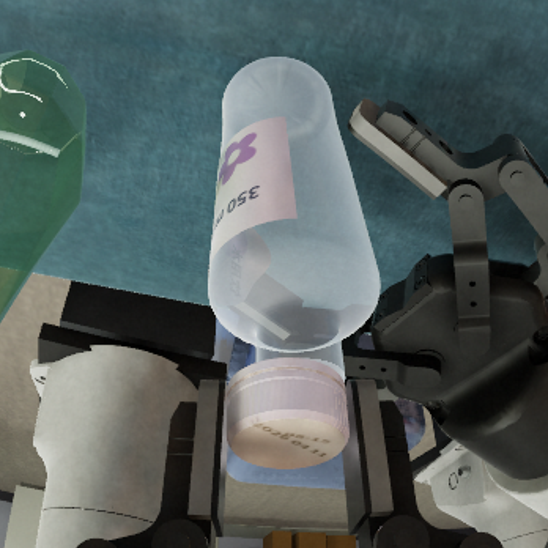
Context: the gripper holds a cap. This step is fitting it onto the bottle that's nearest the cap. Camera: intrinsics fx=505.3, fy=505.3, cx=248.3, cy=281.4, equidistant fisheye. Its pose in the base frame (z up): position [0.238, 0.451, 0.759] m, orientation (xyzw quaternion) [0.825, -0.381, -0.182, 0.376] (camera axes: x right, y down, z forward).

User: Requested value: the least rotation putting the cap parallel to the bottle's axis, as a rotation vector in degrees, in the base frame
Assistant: [3, -3, 0]
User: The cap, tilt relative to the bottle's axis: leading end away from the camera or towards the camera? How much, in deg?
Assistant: 4° away
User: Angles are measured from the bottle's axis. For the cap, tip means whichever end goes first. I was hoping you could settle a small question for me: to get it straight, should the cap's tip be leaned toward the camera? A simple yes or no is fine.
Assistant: Yes
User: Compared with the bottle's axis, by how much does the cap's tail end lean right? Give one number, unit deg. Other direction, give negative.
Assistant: 0
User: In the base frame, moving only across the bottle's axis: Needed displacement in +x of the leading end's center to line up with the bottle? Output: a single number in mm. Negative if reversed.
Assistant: 2.9
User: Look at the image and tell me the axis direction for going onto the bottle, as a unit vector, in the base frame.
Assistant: [0.00, 0.00, -1.00]
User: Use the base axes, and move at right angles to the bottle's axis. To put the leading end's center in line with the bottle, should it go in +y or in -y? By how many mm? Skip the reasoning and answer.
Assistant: 3.2 mm -y
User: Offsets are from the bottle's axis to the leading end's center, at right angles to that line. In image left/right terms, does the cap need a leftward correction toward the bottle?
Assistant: No
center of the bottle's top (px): [301, 381]
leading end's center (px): [285, 392]
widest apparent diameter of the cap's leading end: 118 px
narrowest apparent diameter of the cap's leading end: 63 px
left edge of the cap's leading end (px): [227, 394]
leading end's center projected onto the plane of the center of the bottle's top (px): [285, 381]
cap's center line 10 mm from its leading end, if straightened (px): [286, 424]
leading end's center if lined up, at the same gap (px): [301, 391]
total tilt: 4°
